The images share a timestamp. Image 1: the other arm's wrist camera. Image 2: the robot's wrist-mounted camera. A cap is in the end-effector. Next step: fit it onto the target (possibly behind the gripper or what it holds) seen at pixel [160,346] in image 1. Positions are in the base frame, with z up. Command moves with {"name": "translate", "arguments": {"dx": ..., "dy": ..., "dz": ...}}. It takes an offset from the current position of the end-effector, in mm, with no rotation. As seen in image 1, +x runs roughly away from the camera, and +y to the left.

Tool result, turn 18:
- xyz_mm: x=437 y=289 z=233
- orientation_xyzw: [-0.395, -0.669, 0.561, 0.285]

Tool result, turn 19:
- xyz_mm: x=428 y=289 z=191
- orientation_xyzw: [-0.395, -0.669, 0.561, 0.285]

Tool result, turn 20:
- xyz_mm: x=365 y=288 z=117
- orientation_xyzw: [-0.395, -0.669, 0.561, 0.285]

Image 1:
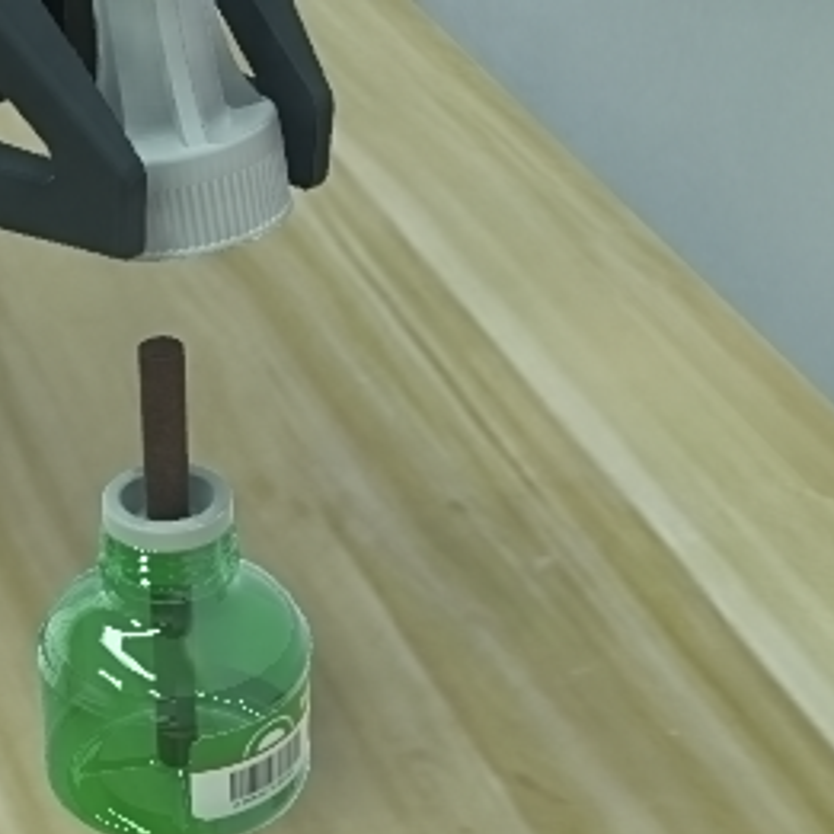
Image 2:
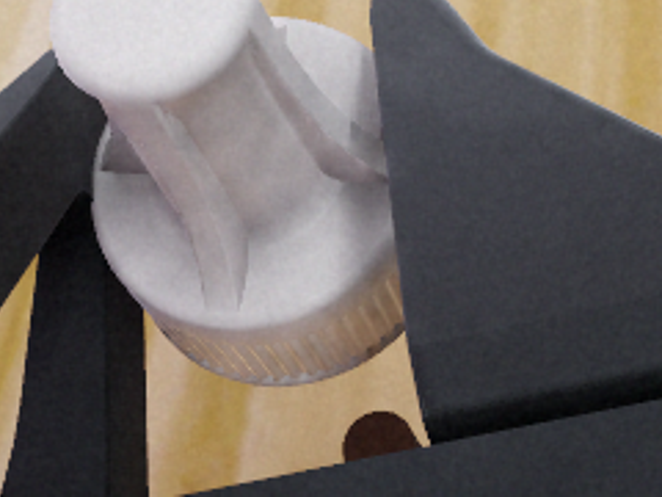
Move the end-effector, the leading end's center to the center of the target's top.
{"name": "translate", "arguments": {"dx": 9, "dy": 5, "dz": -23}}
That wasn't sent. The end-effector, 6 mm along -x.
{"name": "translate", "arguments": {"dx": -6, "dy": 0, "dz": 0}}
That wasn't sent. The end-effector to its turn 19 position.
{"name": "translate", "arguments": {"dx": 63, "dy": 1, "dz": 74}}
